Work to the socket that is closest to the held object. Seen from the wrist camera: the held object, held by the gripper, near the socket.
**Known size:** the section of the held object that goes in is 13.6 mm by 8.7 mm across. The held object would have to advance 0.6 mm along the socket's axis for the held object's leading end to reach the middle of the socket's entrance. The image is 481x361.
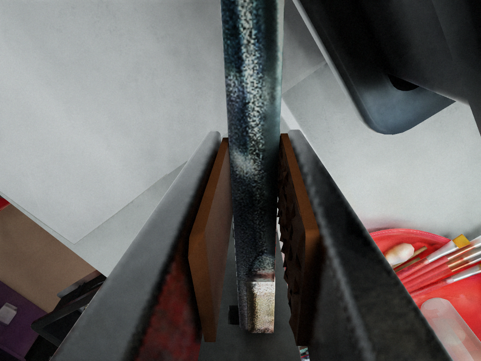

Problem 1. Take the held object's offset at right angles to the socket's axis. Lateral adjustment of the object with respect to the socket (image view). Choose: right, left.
Left

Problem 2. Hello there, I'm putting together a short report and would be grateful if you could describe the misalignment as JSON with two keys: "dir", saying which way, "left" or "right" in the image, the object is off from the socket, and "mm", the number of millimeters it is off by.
{"dir": "right", "mm": 4.9}

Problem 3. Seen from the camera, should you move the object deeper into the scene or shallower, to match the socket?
Deeper

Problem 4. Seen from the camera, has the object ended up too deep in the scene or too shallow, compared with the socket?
Too shallow

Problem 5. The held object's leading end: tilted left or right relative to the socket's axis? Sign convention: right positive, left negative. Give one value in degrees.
0

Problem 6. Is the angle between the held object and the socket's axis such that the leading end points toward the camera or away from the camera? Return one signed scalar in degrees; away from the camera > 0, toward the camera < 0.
0

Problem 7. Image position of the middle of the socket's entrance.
[245, 314]

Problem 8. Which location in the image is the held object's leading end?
[257, 324]

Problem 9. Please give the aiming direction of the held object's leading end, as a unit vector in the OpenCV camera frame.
[0.03, 0.89, 0.46]

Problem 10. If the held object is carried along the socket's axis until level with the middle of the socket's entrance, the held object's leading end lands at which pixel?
[257, 325]
